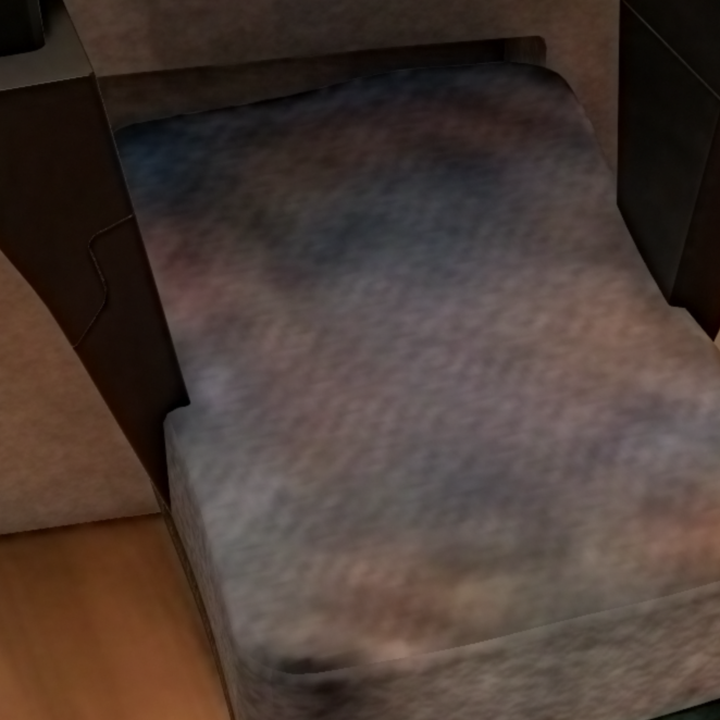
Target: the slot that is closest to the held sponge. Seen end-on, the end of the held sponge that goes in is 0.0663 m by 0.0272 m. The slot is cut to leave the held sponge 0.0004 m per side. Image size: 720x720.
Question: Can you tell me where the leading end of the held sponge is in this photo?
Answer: (322,158)
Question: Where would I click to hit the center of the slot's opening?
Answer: (313,141)
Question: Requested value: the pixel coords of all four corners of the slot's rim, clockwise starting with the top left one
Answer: (68,77), (547,32), (537,200), (76,252)
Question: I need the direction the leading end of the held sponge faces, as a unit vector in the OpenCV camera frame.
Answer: [-0.32, -0.59, 0.74]
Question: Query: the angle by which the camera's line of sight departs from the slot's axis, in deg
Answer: 33.3
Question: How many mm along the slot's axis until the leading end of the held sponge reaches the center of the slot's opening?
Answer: 4.8 mm
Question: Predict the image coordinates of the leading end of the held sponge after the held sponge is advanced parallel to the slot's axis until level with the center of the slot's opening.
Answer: (314,141)
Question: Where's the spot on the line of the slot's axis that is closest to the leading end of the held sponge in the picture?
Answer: (321,159)
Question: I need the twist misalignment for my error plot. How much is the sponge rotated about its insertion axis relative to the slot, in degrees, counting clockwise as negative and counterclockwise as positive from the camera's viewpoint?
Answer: 4.9°
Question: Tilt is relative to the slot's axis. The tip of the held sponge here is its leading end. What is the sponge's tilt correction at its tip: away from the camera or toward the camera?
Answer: The tip needs 2.8° away from the camera.
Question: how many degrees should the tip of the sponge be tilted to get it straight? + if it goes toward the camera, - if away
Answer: -2.8°
